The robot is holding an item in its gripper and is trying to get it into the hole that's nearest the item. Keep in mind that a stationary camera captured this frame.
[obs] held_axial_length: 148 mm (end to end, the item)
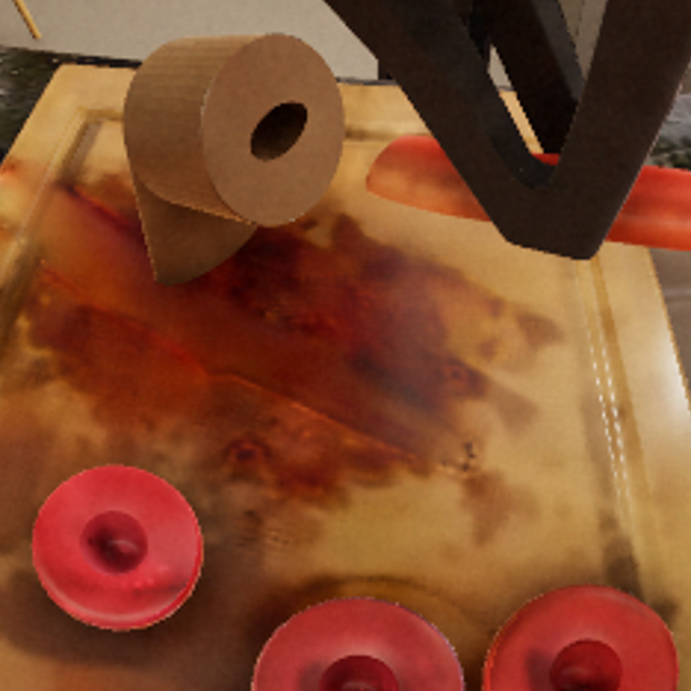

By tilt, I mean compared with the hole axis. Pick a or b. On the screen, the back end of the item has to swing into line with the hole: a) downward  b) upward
b
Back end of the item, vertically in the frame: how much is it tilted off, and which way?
4°, down
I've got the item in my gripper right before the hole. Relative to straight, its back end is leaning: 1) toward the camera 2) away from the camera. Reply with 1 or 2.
2
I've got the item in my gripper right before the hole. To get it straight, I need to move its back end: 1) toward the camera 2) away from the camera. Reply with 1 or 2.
1
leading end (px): (384, 164)
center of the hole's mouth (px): (280, 130)
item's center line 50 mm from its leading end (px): (654, 206)
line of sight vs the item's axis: 53 deg
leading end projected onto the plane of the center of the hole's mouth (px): (287, 153)
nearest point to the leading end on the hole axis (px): (377, 139)
